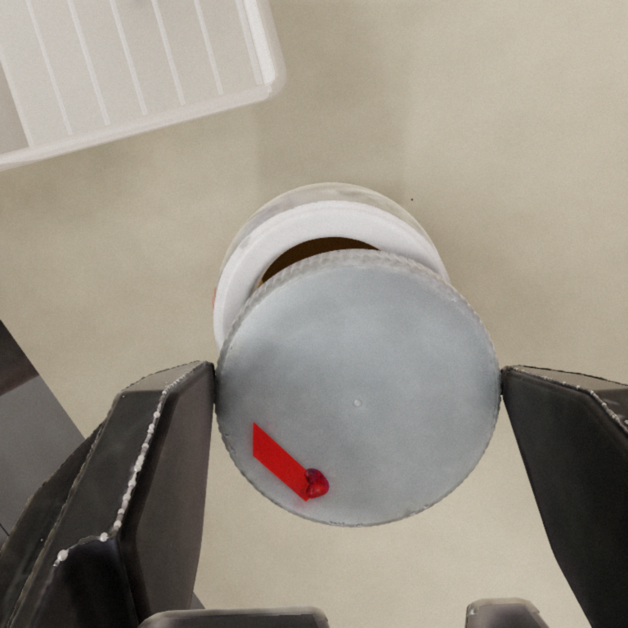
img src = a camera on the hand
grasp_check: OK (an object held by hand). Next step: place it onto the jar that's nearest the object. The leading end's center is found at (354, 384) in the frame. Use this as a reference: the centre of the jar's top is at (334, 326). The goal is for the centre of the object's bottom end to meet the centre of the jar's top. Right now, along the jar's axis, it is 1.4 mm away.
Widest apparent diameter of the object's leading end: 272 px
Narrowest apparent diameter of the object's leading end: 257 px
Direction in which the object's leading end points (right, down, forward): [0.01, -0.22, 0.97]
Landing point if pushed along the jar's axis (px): (354, 381)
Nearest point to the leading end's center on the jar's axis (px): (335, 328)

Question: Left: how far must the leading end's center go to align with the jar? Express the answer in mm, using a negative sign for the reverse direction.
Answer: +2

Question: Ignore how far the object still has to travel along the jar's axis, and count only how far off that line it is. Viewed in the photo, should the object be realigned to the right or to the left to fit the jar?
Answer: Left

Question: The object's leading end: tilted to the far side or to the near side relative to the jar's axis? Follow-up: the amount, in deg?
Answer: 1° to the near side

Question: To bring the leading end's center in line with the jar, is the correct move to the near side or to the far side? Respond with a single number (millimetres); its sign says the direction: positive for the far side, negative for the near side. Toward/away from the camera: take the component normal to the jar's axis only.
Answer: -11
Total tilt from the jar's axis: 1°
